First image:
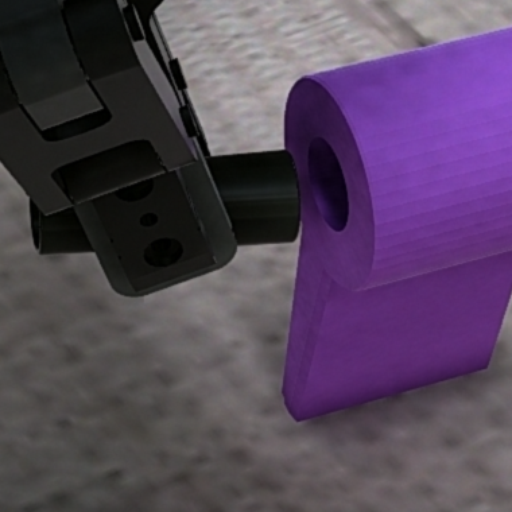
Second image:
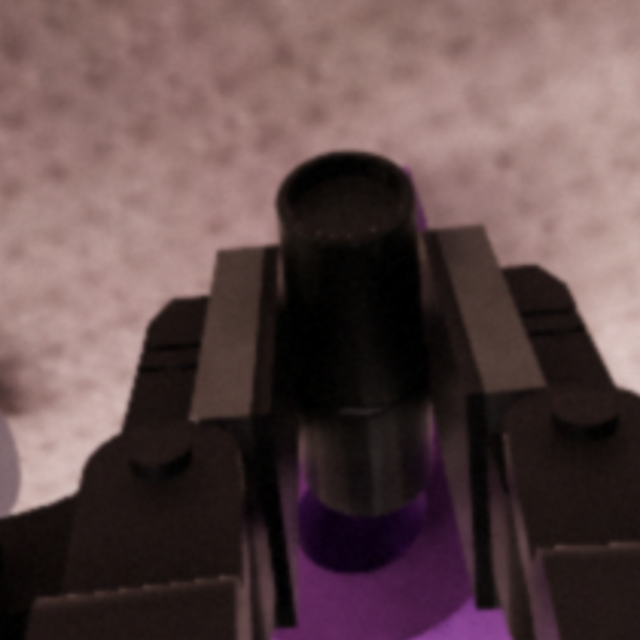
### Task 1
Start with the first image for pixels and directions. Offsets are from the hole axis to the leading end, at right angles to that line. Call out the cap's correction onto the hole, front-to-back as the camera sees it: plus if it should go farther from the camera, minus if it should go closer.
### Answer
-4.1 mm

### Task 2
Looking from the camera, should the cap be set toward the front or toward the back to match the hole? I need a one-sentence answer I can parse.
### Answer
It should be set toward the front.

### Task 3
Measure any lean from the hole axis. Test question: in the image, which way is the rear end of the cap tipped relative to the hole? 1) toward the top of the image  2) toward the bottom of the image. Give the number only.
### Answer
1

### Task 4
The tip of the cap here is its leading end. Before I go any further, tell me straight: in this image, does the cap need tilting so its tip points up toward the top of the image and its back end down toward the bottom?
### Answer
Yes

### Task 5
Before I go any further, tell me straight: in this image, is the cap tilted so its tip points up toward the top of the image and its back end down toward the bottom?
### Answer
No

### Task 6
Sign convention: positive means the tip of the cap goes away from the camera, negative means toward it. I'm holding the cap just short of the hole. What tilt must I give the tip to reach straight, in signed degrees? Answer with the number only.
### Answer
7
